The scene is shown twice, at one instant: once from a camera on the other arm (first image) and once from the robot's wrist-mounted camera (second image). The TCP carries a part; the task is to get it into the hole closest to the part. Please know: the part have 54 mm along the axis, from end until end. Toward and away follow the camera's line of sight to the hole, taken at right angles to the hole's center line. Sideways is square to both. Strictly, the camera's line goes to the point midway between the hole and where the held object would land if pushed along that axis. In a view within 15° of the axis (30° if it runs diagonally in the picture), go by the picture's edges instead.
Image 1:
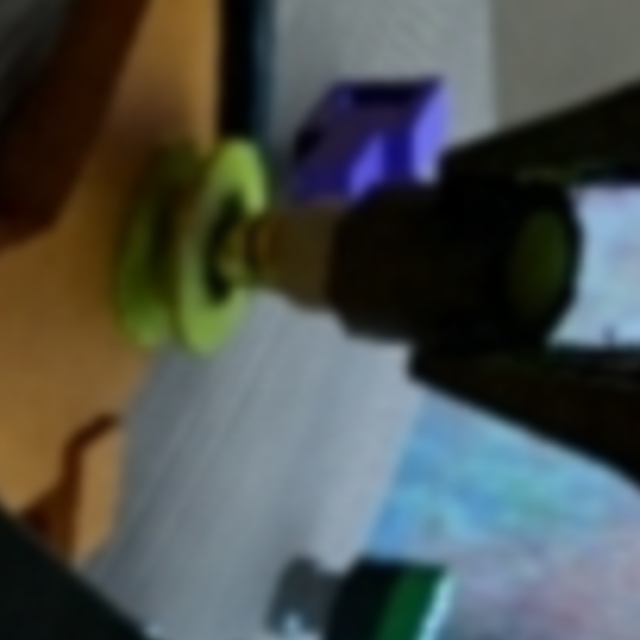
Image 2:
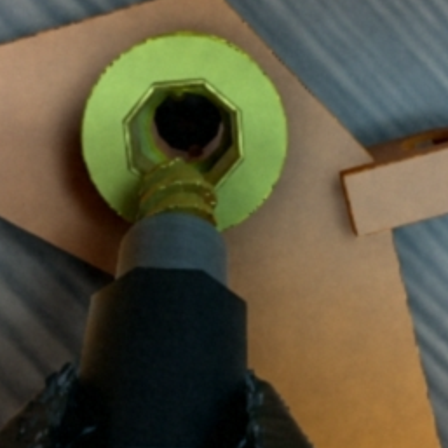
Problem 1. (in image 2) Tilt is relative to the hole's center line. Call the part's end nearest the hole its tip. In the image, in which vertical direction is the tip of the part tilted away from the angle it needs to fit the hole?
Up
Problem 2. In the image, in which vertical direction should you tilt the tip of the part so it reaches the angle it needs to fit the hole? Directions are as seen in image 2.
Down
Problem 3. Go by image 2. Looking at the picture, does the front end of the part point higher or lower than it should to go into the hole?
higher
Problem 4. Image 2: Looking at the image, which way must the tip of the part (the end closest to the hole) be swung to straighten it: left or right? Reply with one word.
left
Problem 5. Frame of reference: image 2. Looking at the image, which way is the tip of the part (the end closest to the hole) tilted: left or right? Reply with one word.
right
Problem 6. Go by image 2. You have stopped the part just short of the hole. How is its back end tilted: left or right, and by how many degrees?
Left, 2°
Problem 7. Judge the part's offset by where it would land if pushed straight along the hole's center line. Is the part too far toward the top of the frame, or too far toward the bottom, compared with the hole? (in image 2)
Too far toward the bottom
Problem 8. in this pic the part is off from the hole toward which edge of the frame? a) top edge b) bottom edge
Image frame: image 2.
b
